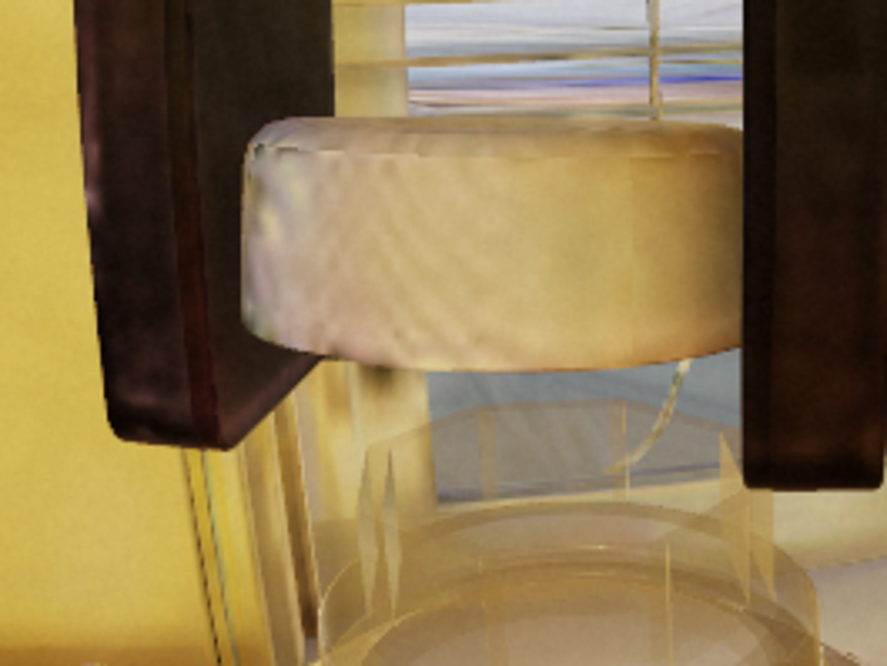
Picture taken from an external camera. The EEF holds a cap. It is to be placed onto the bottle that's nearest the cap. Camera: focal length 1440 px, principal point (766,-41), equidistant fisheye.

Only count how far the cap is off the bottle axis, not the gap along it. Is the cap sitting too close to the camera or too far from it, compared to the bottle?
Too far
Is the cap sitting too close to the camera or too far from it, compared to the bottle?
Too far
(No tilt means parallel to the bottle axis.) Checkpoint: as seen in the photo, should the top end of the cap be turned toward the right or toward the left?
left
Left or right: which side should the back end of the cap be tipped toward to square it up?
Left
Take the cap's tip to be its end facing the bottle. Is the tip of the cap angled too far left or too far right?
Too far left
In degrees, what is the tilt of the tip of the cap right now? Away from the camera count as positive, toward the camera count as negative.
-7.9°
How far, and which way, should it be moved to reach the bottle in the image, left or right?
2.6 mm right
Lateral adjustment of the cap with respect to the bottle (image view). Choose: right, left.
Right
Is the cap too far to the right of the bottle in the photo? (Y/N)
N
